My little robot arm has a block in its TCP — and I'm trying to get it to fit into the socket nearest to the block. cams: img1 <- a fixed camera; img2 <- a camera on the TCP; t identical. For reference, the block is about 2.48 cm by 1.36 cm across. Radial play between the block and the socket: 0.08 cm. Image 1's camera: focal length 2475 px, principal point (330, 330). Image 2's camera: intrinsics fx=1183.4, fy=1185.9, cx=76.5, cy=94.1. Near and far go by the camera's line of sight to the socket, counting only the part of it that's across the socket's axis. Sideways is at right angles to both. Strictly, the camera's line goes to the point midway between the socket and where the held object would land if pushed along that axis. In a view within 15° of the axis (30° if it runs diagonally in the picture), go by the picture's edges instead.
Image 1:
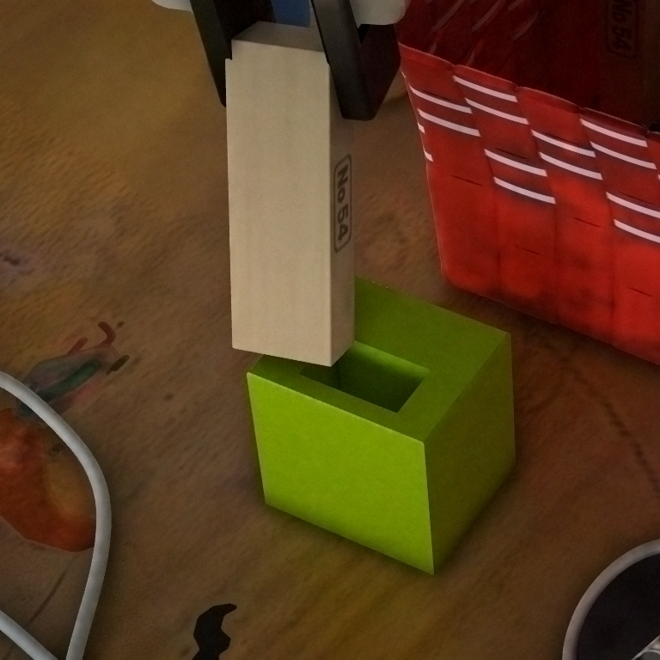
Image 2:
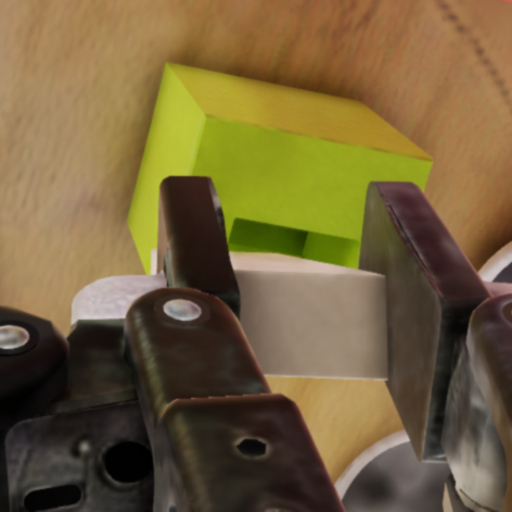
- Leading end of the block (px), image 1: (293, 346)
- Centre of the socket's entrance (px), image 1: (364, 371)
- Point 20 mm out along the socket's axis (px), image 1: (358, 309)
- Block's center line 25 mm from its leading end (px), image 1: (292, 245)
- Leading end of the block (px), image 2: (213, 286)
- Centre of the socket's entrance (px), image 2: (288, 264)
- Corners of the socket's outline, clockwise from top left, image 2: (234, 217), (360, 240), (340, 310), (215, 288)
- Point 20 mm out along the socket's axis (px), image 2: (316, 306)
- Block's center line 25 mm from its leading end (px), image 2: (235, 296)
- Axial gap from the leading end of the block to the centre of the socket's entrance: 5.8 mm
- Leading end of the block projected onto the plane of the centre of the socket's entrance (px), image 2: (207, 274)
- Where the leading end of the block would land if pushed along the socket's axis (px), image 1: (295, 363)
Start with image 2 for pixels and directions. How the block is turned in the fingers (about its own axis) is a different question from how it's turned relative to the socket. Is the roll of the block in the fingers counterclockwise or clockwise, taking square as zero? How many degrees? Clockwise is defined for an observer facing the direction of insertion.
1.1° clockwise
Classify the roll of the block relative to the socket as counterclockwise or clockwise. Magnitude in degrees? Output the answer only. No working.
9.1° counterclockwise
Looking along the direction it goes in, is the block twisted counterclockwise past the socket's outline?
Yes.
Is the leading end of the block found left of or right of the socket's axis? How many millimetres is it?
14.8 mm left
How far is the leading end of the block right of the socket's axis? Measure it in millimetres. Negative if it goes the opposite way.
-14.8
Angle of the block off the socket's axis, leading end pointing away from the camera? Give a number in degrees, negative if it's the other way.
18.3
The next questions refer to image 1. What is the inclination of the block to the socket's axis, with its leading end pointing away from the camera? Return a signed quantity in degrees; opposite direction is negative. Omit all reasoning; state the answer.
-19.0
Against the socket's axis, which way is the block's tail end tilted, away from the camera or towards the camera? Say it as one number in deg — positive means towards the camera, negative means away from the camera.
-19.0
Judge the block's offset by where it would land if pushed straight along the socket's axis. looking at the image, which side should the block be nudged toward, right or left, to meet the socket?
right
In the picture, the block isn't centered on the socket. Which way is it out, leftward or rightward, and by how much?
Leftward, 15.5 mm
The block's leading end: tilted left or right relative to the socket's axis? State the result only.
Left
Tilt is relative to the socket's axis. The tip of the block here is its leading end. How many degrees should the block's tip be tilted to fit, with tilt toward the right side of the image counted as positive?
5.5°
